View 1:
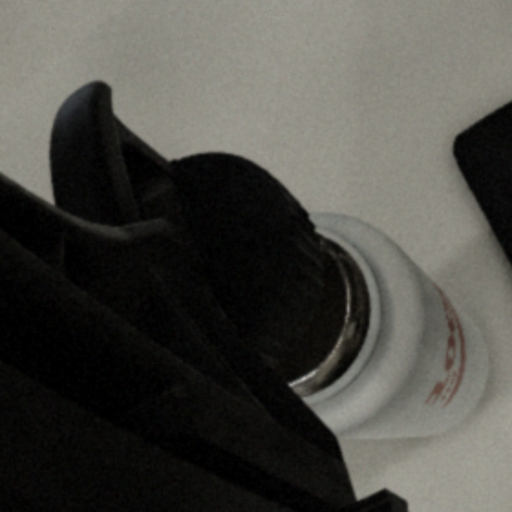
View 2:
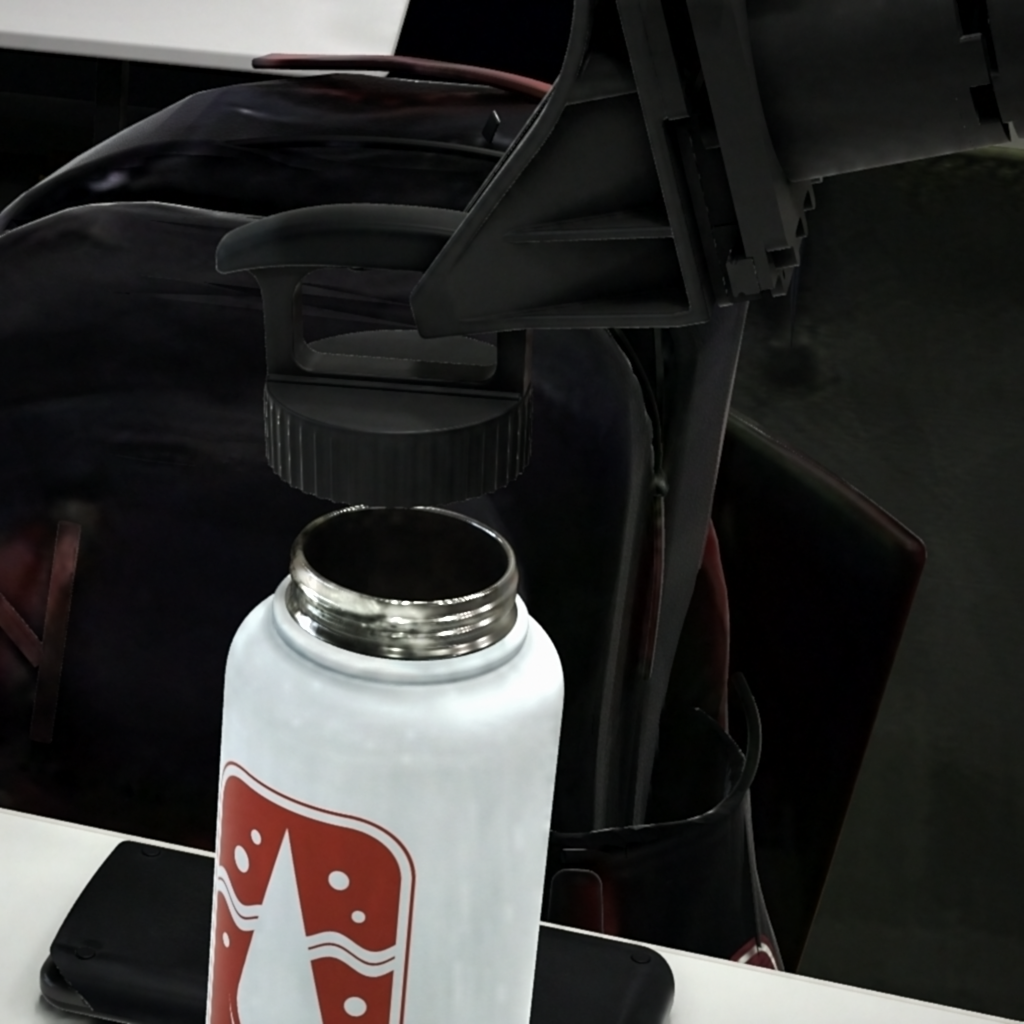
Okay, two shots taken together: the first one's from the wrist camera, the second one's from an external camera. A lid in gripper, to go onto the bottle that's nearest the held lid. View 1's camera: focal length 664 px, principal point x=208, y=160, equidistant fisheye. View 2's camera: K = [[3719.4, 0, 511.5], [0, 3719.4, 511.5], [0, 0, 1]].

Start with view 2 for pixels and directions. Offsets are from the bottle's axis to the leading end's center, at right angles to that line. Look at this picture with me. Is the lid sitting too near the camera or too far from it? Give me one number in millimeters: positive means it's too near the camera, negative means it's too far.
+1.1 mm
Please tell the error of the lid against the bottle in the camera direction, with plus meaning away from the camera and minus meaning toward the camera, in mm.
-1.1 mm
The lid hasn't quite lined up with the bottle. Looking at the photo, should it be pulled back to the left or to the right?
It should be pulled back to the right.
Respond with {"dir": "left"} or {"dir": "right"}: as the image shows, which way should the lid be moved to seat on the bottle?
{"dir": "right"}
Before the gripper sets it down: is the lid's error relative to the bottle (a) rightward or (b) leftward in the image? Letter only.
b
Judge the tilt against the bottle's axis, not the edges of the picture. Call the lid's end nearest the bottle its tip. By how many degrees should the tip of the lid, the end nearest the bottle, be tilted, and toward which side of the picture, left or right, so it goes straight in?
4.3° to the left
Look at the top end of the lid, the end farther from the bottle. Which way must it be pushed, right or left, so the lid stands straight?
Right
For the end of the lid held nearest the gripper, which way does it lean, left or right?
left
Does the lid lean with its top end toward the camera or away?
away
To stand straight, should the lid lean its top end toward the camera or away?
toward
